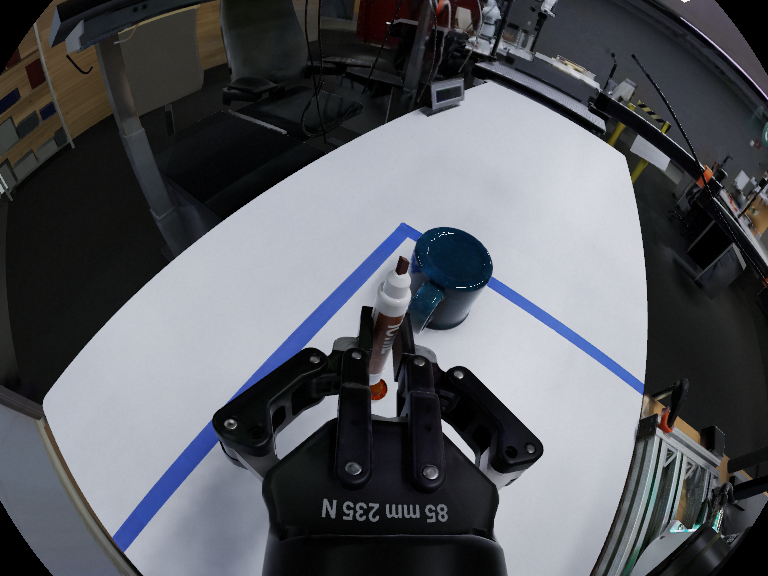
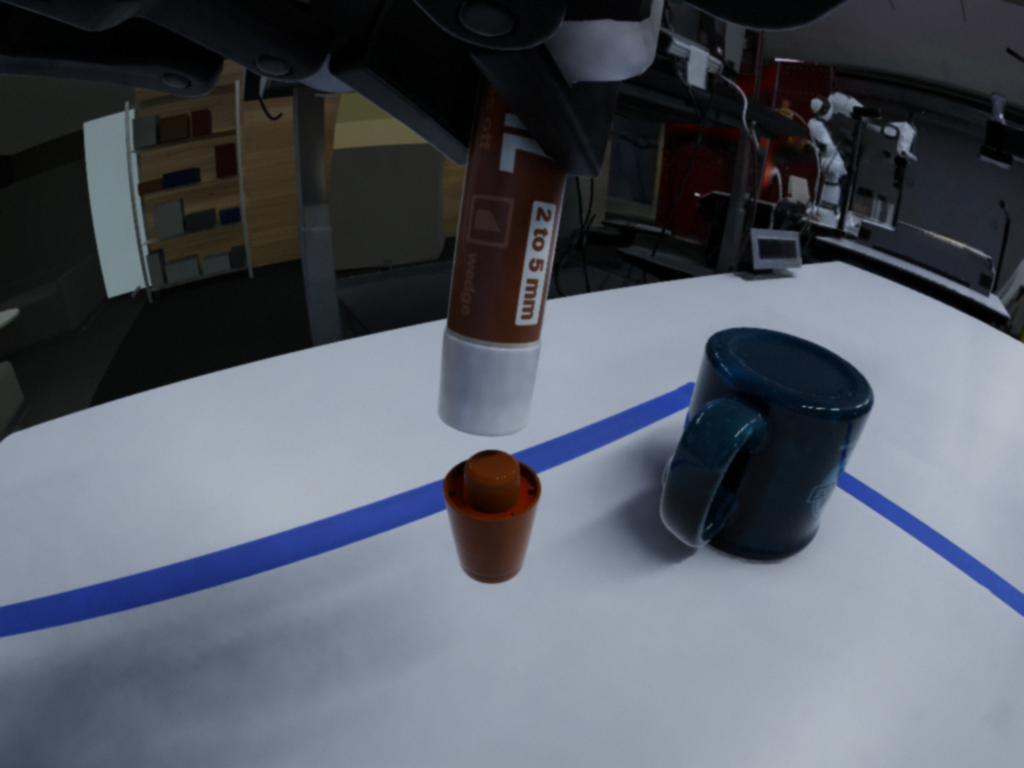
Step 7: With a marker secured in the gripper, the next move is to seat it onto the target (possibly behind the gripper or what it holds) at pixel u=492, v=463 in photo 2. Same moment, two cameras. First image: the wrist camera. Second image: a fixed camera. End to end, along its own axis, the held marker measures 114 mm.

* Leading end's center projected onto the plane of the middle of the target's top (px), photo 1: (368, 376)
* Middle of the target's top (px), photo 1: (376, 386)
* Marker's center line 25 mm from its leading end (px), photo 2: (499, 288)

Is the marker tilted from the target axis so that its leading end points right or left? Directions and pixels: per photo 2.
Left

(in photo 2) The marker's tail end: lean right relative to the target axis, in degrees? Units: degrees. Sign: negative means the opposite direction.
+7
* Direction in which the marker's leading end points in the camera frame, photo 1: [-0.18, 0.68, 0.71]
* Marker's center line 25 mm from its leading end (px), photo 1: (374, 357)
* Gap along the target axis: 4.4 mm

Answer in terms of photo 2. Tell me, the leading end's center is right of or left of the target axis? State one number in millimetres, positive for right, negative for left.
-1.8

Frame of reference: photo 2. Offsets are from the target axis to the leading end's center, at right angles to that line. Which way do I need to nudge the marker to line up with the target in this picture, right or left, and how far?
Right, 1.8 mm
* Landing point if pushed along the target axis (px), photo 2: (482, 433)
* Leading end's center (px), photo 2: (482, 415)
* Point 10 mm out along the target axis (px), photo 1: (377, 382)

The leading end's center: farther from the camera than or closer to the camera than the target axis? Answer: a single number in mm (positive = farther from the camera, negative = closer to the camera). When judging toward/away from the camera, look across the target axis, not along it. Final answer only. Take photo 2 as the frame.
+9.4

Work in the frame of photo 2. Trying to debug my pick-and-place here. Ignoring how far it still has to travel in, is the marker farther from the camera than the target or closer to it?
Farther
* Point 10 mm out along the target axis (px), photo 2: (492, 417)

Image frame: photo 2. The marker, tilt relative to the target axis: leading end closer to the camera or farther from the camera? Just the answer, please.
Closer
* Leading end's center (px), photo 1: (369, 374)
